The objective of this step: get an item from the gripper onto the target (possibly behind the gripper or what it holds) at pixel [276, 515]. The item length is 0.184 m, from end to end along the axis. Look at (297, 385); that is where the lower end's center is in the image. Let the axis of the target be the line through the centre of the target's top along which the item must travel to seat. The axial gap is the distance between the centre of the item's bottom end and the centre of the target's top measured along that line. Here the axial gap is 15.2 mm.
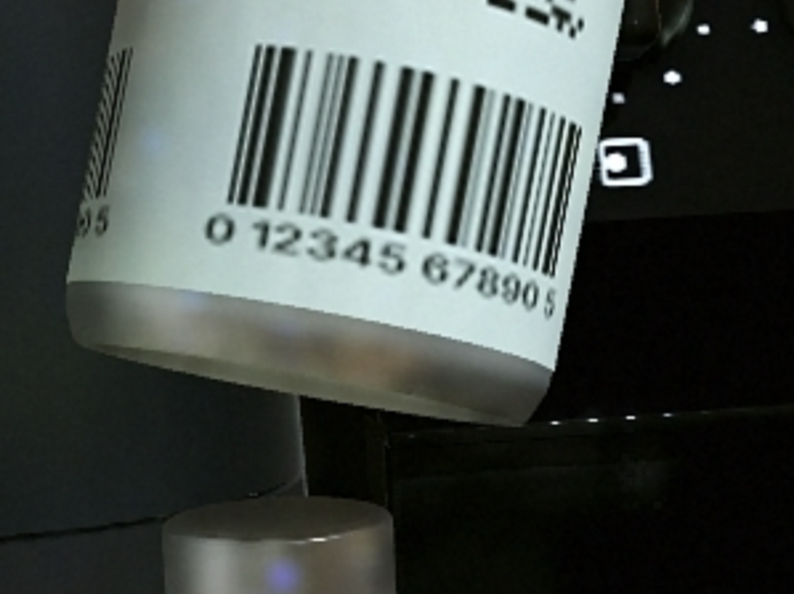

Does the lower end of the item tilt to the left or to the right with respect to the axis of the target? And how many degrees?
left, 13°
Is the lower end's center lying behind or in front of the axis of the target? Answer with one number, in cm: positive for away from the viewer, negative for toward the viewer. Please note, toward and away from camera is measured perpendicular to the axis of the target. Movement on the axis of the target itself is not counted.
-0.53
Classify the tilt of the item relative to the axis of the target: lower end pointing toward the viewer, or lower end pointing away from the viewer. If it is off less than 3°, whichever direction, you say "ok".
toward
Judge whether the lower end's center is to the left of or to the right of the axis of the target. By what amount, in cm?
right, 0.30 cm
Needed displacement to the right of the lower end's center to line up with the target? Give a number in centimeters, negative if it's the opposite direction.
-0.30
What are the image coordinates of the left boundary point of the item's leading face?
(69, 343)
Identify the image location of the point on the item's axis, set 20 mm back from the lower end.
(331, 203)
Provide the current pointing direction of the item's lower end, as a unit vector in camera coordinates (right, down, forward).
[-0.18, 0.98, 0.02]
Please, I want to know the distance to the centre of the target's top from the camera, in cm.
20.4 cm
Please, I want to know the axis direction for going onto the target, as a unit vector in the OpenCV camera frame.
[0.06, 0.98, 0.16]
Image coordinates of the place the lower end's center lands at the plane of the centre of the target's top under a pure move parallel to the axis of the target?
(304, 523)
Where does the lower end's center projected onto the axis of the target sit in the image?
(269, 381)
